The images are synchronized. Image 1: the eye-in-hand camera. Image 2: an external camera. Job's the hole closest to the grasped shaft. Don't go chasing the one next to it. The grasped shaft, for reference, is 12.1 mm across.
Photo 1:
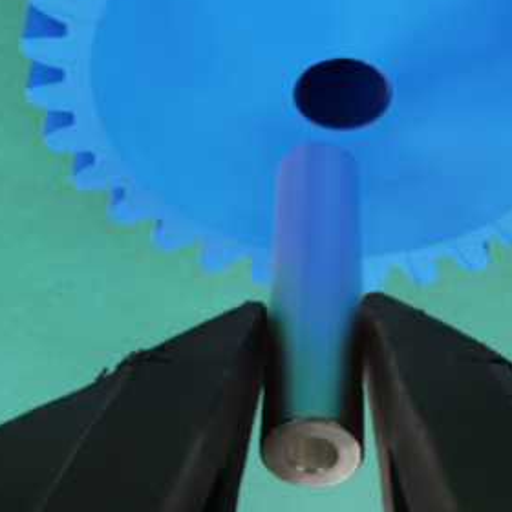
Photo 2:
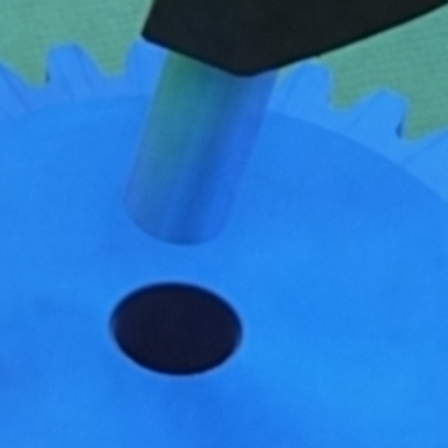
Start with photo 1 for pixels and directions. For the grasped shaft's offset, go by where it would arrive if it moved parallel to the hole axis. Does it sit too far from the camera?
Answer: Yes.

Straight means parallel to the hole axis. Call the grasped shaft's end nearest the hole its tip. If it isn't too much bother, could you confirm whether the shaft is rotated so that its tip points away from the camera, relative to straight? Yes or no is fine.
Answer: Yes

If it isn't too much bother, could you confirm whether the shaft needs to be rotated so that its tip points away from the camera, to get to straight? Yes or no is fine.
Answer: No

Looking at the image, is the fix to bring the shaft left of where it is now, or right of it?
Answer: The fix is to bring it right.

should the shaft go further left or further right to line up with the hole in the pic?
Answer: further right
